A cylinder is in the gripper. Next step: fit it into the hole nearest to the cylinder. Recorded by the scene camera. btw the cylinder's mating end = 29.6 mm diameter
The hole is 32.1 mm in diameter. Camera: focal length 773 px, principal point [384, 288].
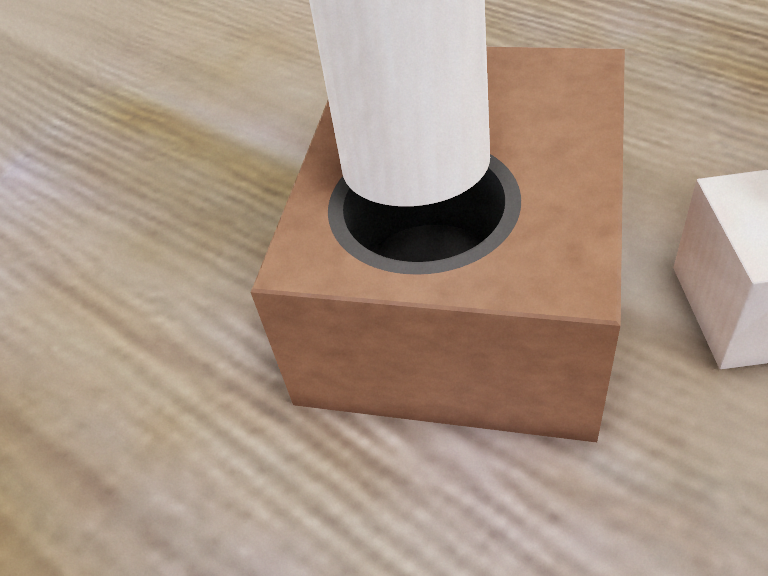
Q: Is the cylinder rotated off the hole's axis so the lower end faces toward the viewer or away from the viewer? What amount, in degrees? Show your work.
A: If it were straight, the cylinder would be seen about 50° from end-on
It's seen about 56° from end-on
Its top leans 56 - 50 = 6° away from the viewer, so its lower end points toward the viewer
Final answer: toward, 6°
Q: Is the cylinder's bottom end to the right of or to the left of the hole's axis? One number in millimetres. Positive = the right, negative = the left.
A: -0.7
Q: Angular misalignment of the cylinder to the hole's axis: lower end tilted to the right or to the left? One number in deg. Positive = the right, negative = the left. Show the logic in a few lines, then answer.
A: Lower end at [415, 161]
30 mm back along its center line: [399, 17]
If it were straight, that would be at [401, 27]
The difference has a component of 0.8 px to the left
At about 5.82 px/mm, that's 0.8 / 5.82 = 0.1 mm
Its top leans asin(0.1 / 30) = 0° that way
Final answer: 0
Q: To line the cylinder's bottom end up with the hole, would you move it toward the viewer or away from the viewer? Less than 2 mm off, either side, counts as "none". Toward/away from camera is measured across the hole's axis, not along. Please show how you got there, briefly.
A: Lower end at [415, 161], hole at [423, 201]
Gap along the axis ≈ 4.4 mm
Pushed straight in, it lands at [417, 178]
Its miss has a component of 24.0 px away from the viewer
Scale that way ≈ 3.38 px/mm
Offset = 24.0 / 3.38 = 7.1 mm
Final answer: toward
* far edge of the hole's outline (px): [417, 149]
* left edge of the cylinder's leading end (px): [342, 170]
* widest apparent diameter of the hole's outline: 162 px
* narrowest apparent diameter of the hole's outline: 112 px
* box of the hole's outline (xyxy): [343, 149, 504, 261]
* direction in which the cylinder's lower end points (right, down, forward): [0.12, 0.73, 0.68]
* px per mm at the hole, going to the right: 5.1
